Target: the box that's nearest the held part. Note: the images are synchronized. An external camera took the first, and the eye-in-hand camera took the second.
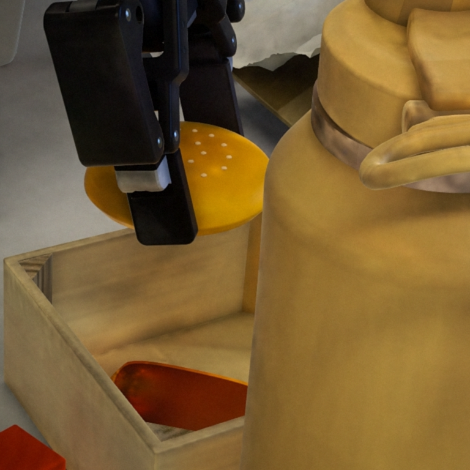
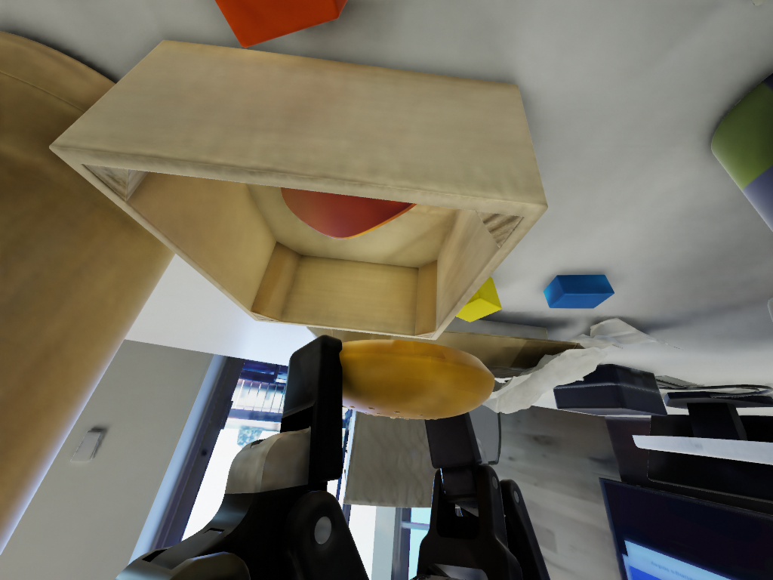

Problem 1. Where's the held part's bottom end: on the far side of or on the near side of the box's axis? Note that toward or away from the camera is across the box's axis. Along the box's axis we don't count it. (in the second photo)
Near side
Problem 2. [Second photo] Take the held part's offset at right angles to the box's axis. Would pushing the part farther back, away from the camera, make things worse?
No
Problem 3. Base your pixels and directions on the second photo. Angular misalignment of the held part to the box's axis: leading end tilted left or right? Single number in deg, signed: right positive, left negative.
-1
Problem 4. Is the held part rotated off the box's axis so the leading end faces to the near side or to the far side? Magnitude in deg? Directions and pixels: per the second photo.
0 degrees
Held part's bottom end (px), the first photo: (180, 192)
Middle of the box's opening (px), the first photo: (228, 304)
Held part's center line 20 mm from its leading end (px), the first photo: (181, 147)
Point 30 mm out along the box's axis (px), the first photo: (233, 238)
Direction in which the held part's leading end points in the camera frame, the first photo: [-0.05, 0.85, 0.53]
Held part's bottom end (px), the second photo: (399, 362)
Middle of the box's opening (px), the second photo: (334, 289)
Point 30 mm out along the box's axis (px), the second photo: (322, 350)
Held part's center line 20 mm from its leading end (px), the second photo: (396, 415)
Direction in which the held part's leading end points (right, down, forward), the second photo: [0.08, -0.89, 0.46]
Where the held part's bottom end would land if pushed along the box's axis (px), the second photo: (404, 293)
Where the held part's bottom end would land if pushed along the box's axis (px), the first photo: (176, 262)
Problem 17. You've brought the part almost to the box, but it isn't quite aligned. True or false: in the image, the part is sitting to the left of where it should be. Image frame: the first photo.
True
